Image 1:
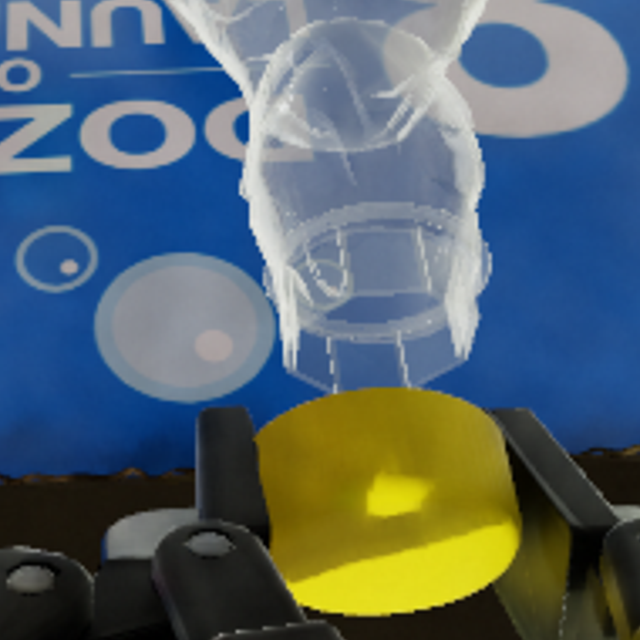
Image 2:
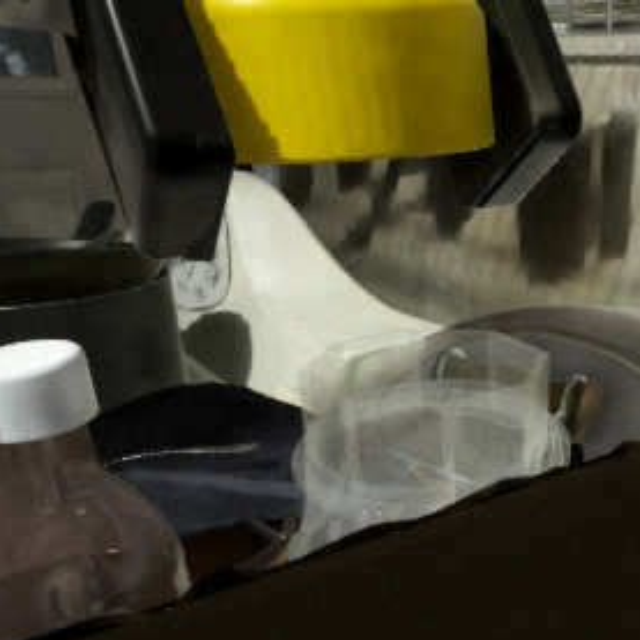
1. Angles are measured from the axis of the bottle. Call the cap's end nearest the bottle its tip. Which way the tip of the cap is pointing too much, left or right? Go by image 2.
It points too much to the right.

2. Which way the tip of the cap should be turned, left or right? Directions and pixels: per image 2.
It should be turned to the left.

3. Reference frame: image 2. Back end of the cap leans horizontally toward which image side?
Left

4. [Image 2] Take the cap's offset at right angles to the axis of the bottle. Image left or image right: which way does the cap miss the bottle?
Image left

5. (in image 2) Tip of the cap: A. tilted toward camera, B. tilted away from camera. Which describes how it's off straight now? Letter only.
A

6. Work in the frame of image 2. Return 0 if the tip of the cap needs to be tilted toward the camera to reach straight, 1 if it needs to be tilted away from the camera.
1

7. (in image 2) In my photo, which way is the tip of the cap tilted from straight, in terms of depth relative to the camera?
Toward the camera

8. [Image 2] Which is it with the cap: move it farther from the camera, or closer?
Move it closer to the camera, 5 mm.
